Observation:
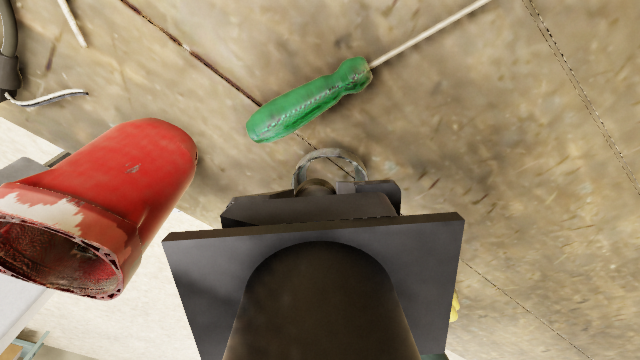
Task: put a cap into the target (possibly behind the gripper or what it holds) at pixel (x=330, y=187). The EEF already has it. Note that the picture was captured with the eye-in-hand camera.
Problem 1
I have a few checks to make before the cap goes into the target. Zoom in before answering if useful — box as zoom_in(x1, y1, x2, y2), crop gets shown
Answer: zoom_in(220, 90, 400, 270)
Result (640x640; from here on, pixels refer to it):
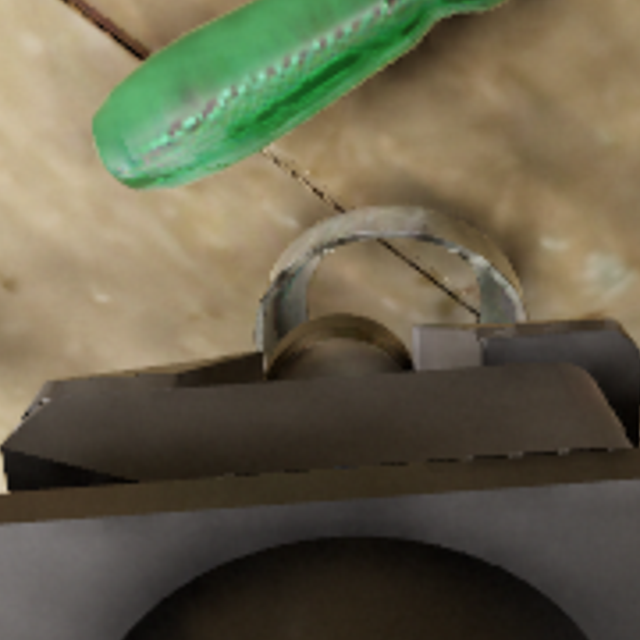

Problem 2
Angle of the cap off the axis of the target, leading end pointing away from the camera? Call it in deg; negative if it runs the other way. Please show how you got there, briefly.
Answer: Leading end at (340, 383)
10 mm back along its center line: (341, 403)
If it were straight, that would be at (337, 416)
The difference has a component of 11.0 px nearer to the camera
At about 3.62 px/mm, that's 11.0 / 3.62 = 3.0 mm
Its back end leans asin(3.0 / 10) = 17° that way, so its leading end points further from the camera
Final answer: 17

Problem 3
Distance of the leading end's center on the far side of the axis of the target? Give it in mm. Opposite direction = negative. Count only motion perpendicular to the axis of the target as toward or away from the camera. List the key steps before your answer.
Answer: Leading end at (340, 383), target at (391, 348)
Gap along the axis ≈ 17.6 mm
Pushed straight in, it lands at (346, 330)
Its miss has a component of 14.3 px nearer to the camera
Scale that way ≈ 3.43 px/mm
Offset = 14.3 / 3.43 = 4.2 mm
Final answer: -4.2
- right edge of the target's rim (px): (522, 357)
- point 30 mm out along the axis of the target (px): (387, 443)
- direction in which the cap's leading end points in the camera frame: [-0.03, -0.35, 0.94]
